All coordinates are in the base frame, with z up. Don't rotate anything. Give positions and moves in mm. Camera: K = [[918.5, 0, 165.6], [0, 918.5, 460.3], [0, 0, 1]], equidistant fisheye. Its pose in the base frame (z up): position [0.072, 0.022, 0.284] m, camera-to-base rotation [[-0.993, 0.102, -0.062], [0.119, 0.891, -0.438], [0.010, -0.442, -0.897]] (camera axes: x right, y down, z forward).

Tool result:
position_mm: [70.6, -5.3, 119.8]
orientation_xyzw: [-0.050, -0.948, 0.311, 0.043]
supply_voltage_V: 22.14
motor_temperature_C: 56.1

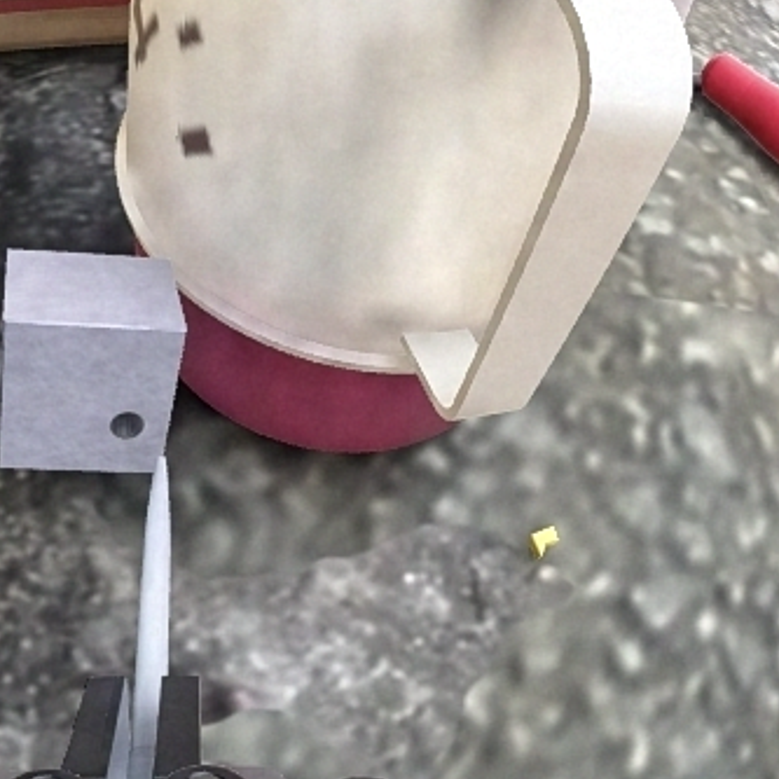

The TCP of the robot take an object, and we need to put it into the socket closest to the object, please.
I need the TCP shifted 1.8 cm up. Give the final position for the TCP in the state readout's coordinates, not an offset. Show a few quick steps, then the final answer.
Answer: Now at [70.6, -5.3, 119.8]
Move by [0.0, 0.0, 18.0]
x: 70.6 + 0.0 = 70.6
y: -5.3 + 0.0 = -5.3
z: 119.8 + 18.0 = 137.8
Answer: [70.6, -5.3, 137.8]
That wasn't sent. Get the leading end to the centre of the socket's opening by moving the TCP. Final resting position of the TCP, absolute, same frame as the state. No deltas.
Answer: [77.6, -15.8, 119.0]
